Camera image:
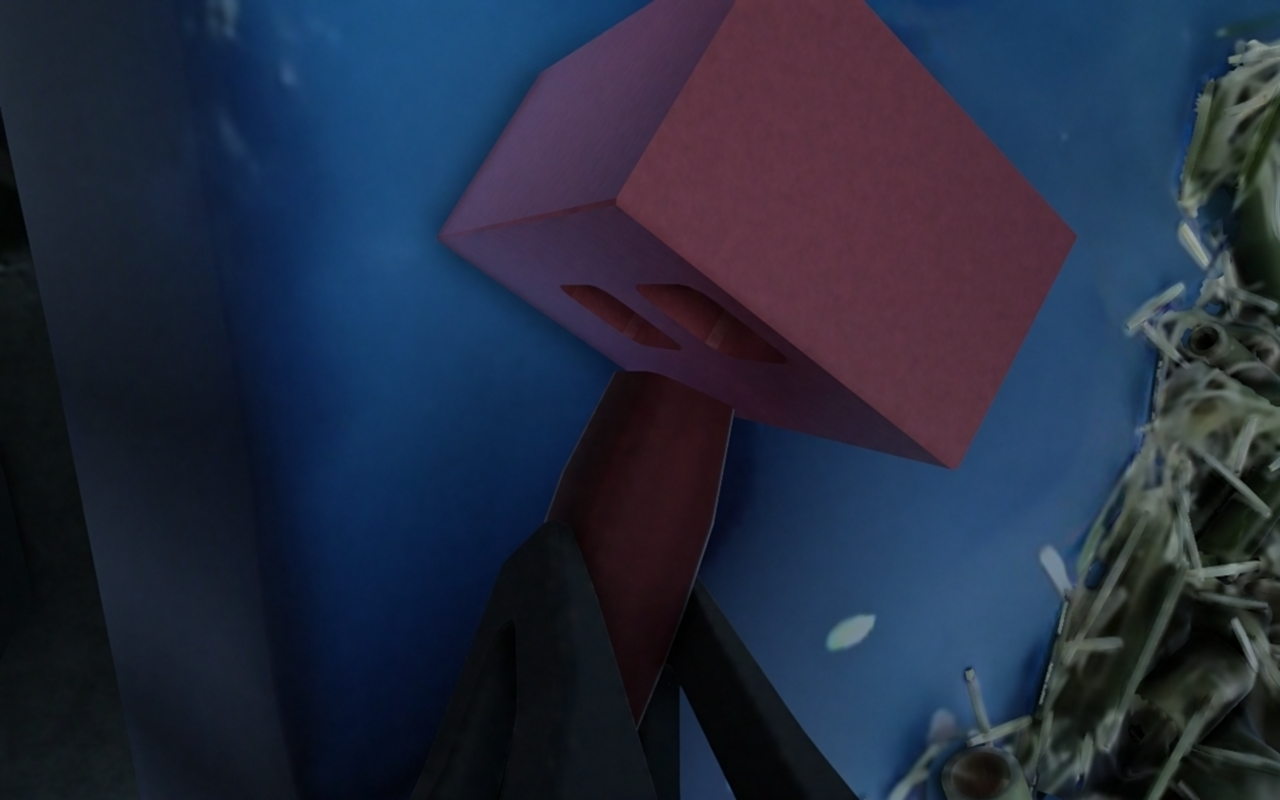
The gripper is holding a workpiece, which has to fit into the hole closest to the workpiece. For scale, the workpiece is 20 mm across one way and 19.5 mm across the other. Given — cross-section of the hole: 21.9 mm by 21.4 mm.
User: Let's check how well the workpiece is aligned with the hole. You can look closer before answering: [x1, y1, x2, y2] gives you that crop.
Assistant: [470, 140, 920, 590]
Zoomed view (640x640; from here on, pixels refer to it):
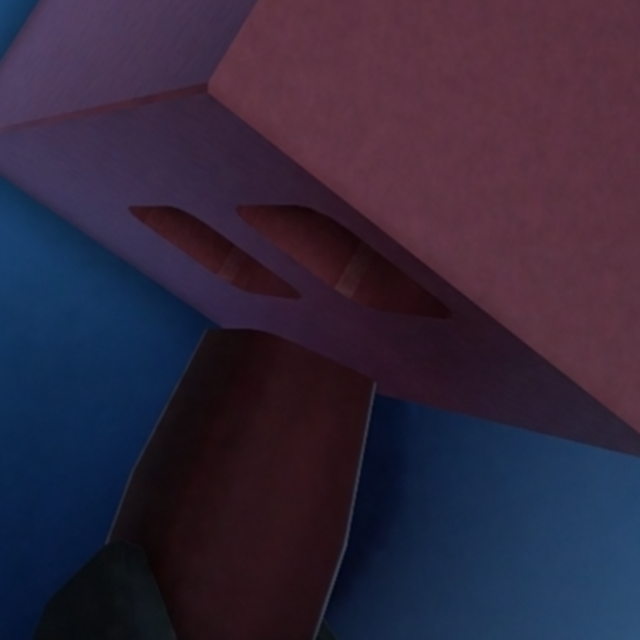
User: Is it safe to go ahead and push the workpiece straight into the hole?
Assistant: No. Swing the workpiece's tail end 10.6° left, pivoting on its leading end. Move the workpiece 2 mm to the near side. Then slide it straight in.
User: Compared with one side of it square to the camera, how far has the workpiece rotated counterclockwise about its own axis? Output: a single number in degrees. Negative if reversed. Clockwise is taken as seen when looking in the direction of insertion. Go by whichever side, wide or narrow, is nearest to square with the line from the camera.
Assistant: -29.0
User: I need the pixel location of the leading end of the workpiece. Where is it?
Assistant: [289, 356]
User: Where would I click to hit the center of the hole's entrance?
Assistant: [341, 261]
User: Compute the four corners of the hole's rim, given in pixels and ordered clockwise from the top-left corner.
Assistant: [222, 205], [316, 204], [468, 322], [360, 308]
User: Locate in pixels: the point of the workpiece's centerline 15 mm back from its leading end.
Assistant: [243, 487]
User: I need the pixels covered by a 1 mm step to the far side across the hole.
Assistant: 2.3
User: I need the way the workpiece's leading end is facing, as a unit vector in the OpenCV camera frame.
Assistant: [0.33, -0.93, 0.14]
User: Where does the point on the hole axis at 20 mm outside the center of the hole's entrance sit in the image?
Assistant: [248, 422]
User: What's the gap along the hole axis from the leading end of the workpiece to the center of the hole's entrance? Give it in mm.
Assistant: 11 mm
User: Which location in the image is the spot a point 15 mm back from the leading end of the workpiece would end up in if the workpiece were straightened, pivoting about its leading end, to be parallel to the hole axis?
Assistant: [220, 476]
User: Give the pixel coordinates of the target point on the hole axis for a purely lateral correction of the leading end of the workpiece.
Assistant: [289, 351]
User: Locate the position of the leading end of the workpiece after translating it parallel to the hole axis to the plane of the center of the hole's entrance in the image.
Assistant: [340, 267]
